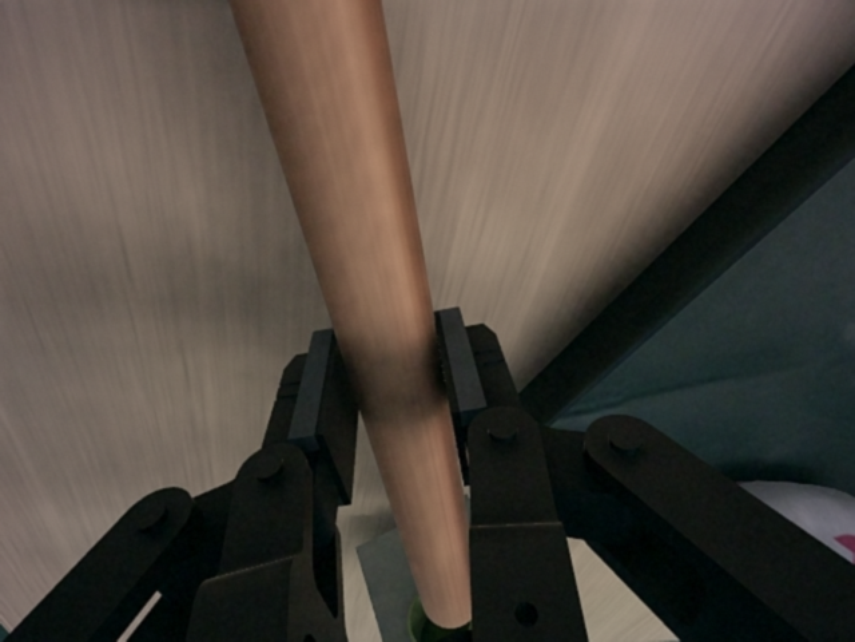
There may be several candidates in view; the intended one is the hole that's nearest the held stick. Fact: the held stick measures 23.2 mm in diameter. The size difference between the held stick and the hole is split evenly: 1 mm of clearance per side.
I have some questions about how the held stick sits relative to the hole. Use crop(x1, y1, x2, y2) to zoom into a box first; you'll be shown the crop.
crop(360, 422, 580, 642)
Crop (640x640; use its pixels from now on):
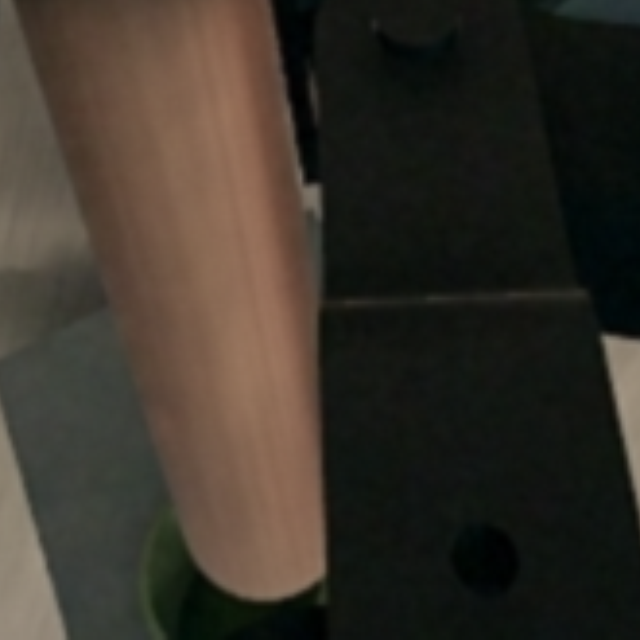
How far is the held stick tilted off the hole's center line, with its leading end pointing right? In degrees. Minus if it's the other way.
-2
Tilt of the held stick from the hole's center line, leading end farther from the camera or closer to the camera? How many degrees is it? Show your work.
If it were straight, the held stick would be seen about 22° from end-on
It's seen about 25° from end-on
Its back end leans 25 - 22 = 3° farther from the camera, so its leading end points closer to the camera
So: Closer, 3 degrees
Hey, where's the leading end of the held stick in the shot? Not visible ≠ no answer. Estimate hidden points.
[266, 508]
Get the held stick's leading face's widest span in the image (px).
183 px
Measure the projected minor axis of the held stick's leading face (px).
169 px
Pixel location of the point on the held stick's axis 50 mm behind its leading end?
[216, 299]
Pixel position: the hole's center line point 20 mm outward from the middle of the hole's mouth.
[212, 513]
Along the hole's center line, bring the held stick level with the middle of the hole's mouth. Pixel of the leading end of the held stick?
[283, 559]
